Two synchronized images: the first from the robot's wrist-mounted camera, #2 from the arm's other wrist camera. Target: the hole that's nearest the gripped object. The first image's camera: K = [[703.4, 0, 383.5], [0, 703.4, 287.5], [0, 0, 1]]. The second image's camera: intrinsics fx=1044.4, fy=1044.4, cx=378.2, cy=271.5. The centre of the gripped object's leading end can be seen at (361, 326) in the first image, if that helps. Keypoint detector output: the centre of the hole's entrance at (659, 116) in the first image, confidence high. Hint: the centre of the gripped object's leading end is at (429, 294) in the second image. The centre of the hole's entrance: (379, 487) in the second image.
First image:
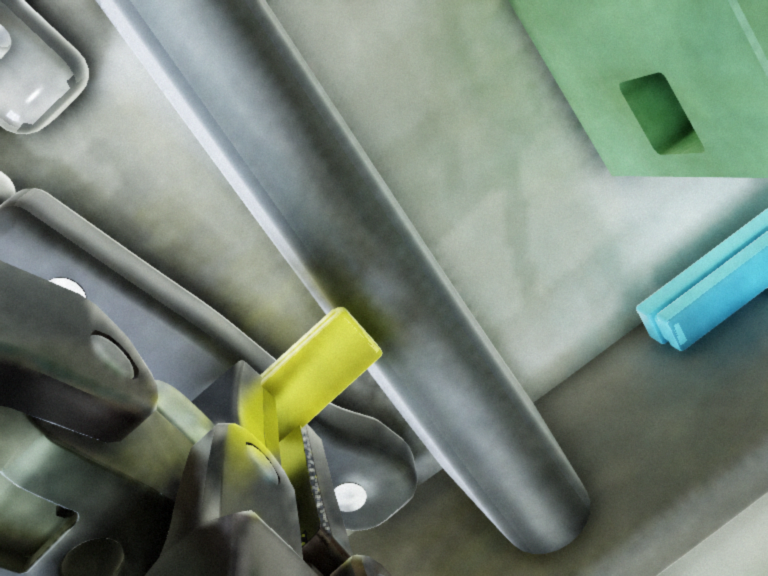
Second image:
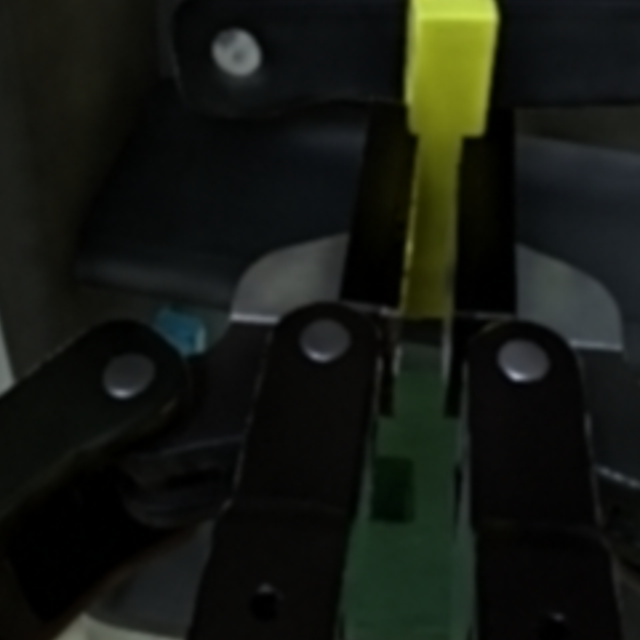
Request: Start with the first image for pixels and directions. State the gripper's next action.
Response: Swing the gripped object's back end 7° toward the top of the picture, pivoting on its leading end. Turn it 4° clockwise, as seen from its back end. Then push it straight in.
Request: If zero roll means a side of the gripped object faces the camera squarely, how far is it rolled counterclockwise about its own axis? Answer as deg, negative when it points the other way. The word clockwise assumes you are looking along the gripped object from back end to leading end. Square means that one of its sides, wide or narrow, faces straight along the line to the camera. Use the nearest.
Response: -10
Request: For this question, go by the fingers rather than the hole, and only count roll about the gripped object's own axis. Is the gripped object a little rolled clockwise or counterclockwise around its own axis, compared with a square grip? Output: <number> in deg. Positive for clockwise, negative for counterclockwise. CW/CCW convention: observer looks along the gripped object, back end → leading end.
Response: -8
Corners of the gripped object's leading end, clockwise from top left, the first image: (340, 301), (377, 343), (385, 353), (344, 308)
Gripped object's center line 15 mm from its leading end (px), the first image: (291, 390)
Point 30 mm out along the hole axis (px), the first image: (508, 222)
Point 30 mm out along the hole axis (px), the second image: (401, 399)
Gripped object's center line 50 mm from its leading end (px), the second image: (452, 35)
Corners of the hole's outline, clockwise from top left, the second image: (344, 452), (414, 458), (415, 523), (341, 517)
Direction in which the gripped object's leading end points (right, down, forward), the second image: [-0.02, 0.65, 0.76]
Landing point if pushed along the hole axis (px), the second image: (379, 488)
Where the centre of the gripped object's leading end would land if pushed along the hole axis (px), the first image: (660, 116)
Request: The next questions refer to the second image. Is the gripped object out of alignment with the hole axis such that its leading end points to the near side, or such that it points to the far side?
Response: Far side
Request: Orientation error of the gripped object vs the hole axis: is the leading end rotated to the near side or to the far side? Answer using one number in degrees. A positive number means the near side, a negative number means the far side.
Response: -4
